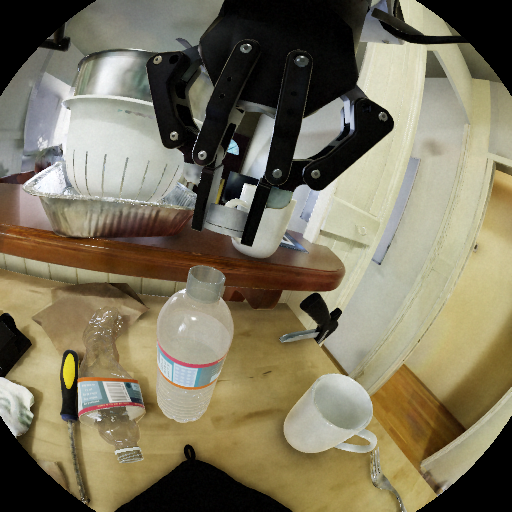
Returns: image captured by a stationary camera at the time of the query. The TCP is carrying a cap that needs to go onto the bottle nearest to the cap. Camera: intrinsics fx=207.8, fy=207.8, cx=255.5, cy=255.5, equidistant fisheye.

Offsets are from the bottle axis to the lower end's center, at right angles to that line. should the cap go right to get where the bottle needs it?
no

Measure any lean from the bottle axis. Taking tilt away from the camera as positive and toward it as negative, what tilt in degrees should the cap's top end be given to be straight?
-10°

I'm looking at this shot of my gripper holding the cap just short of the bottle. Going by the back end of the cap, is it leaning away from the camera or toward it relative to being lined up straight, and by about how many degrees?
Away from the camera, 10°

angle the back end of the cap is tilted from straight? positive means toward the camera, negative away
-10°

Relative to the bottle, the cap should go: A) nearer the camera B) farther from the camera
B
